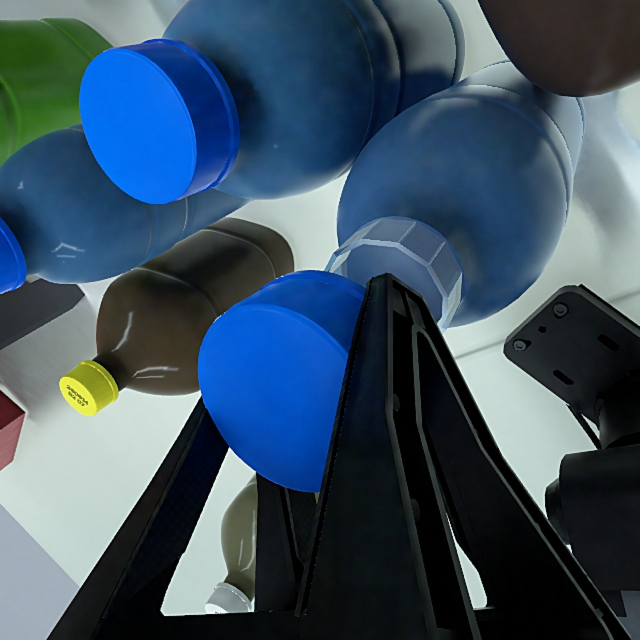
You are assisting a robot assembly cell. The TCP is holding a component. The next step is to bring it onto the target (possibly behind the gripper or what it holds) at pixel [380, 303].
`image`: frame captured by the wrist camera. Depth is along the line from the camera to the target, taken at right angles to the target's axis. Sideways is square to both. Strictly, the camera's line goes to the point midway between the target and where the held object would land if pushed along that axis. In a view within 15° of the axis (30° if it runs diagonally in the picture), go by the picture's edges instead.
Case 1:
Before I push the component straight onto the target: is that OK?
Not yet. Tilt the component's rear end 7 deg to the right and 6 deg away from the viewer, pivoting on its leading end. Shift the component 1.9 mm to the right and 1.9 mm toward the viewer. Then slide it straight on.
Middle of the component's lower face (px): (323, 364)
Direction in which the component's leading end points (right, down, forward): [0.48, -0.34, 0.81]
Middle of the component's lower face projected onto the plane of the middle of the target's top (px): (371, 303)
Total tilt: 9 deg
